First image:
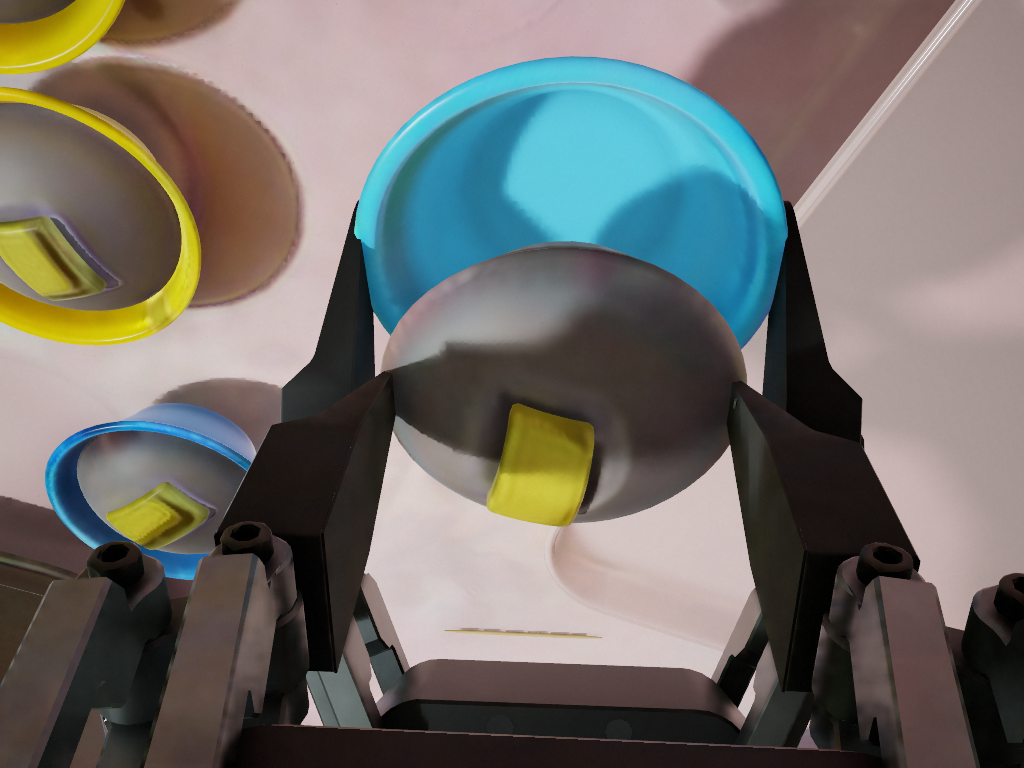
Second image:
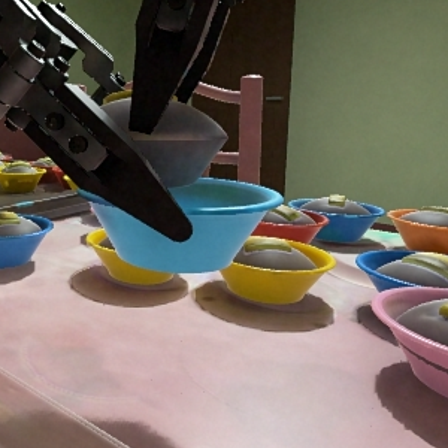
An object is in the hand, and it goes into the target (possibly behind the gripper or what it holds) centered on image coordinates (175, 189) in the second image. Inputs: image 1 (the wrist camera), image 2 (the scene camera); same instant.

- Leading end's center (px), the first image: (565, 330)
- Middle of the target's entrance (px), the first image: (570, 265)
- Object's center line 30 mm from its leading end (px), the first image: (562, 449)
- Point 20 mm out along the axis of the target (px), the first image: (569, 339)
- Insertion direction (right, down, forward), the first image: [0.05, -0.69, 0.72]
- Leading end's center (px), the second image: (142, 181)
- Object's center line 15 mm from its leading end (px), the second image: (143, 144)
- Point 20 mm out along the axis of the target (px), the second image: (177, 138)
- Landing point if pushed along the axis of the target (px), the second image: (142, 187)
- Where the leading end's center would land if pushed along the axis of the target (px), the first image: (565, 322)

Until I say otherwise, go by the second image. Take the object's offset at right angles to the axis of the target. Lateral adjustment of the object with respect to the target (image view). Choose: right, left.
Right

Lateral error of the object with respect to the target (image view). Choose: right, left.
Left

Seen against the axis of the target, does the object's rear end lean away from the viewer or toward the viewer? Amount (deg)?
0°

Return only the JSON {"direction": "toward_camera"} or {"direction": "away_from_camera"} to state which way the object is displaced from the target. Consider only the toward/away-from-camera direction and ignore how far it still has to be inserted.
{"direction": "away_from_camera"}

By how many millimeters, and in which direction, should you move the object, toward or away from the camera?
2.3 mm toward the camera
